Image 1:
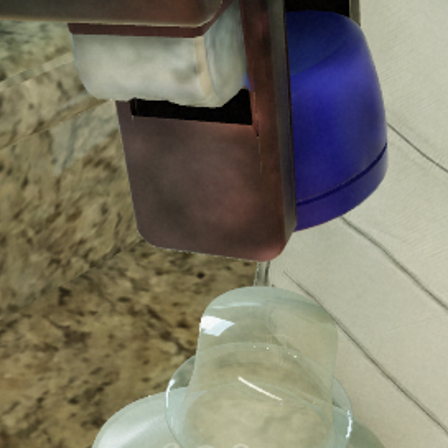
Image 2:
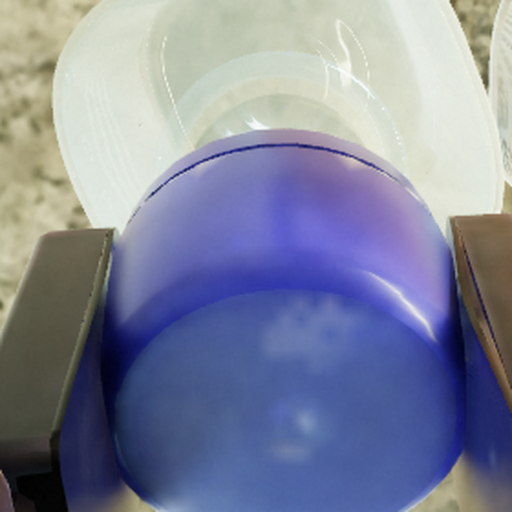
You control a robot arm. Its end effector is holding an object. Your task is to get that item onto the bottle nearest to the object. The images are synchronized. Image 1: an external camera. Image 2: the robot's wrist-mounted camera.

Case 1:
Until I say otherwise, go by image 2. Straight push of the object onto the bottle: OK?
No. Tilt the object's tail end 20 degrees up in the image, pivoting on its leading end. Then slide it straight on.

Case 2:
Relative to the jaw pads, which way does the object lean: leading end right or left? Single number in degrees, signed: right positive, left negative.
0
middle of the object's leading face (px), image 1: (291, 185)
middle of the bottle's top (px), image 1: (268, 330)
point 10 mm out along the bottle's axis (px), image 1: (274, 284)
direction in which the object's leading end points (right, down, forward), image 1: [0.32, 0.81, 0.49]
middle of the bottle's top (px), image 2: (280, 209)
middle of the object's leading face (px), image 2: (281, 266)
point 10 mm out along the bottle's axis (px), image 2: (279, 227)
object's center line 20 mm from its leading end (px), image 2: (286, 413)
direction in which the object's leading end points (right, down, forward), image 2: [-0.05, -0.60, 0.80]
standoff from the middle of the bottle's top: 29.7 mm
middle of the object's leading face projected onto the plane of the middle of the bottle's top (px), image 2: (283, 205)
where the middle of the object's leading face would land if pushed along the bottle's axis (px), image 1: (270, 332)
